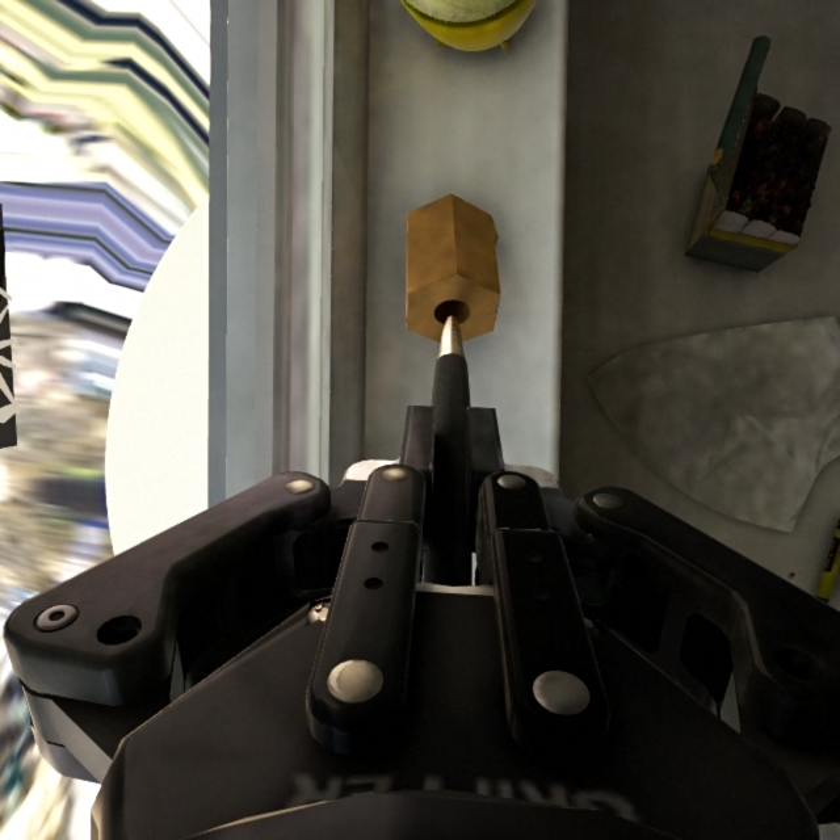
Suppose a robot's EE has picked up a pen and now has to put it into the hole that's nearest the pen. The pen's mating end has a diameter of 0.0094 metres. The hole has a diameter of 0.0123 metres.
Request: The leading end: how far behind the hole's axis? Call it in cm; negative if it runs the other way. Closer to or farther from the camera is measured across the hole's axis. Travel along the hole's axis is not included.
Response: -0.18
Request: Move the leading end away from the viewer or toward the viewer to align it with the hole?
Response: away
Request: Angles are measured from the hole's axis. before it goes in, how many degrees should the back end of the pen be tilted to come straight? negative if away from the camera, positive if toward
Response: -10.1°
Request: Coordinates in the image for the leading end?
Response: (451, 319)
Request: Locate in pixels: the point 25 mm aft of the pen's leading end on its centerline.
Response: (451, 368)
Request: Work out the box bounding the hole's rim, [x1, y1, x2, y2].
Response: [434, 299, 470, 325]
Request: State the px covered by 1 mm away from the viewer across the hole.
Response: 2.1
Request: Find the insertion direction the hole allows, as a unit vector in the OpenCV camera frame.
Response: [-0.02, -0.82, 0.57]
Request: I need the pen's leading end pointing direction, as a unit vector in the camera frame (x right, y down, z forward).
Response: [0.04, -0.71, 0.70]
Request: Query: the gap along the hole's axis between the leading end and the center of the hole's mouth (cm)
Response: 0.47
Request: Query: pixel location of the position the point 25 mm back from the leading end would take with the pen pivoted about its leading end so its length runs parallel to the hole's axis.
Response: (455, 378)
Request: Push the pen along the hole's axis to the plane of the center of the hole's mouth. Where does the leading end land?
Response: (451, 309)
